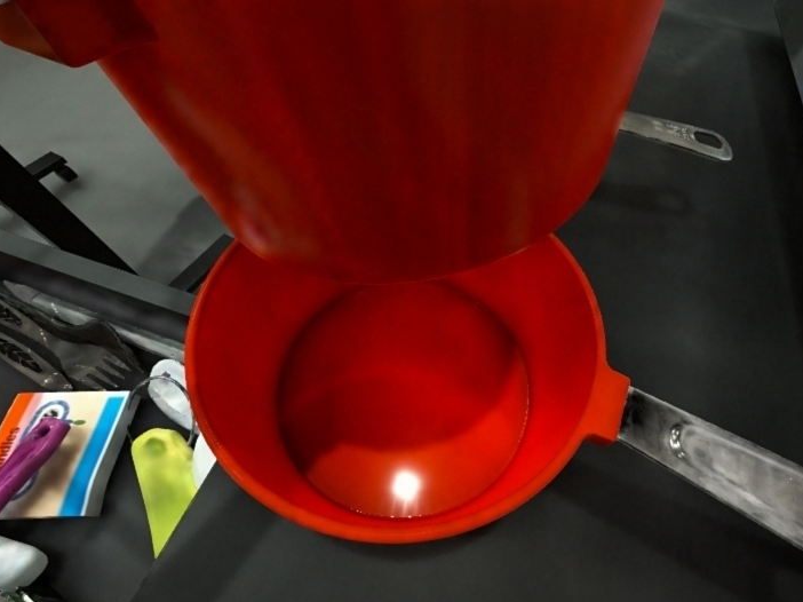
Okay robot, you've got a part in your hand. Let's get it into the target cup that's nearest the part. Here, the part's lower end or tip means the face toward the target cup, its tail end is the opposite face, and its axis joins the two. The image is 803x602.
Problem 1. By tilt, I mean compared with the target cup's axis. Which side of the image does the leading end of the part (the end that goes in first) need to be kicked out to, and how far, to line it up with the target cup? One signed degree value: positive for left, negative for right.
9°
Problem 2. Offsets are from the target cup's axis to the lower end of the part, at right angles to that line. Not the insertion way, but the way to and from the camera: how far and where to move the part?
21.1 mm closer to the camera
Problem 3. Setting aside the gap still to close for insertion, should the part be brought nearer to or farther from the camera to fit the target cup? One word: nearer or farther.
nearer
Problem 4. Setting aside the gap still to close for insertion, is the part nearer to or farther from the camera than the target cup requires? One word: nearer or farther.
farther
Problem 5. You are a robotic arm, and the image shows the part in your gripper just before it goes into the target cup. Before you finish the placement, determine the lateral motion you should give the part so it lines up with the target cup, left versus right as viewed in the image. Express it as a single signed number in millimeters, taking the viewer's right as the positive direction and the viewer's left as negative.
-1.4 mm
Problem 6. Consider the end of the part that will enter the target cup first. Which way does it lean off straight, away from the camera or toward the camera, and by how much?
Toward the camera, 6°
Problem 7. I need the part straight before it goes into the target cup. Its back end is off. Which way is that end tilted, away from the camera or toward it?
Away from the camera.
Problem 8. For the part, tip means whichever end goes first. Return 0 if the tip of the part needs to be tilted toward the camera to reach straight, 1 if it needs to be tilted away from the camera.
1
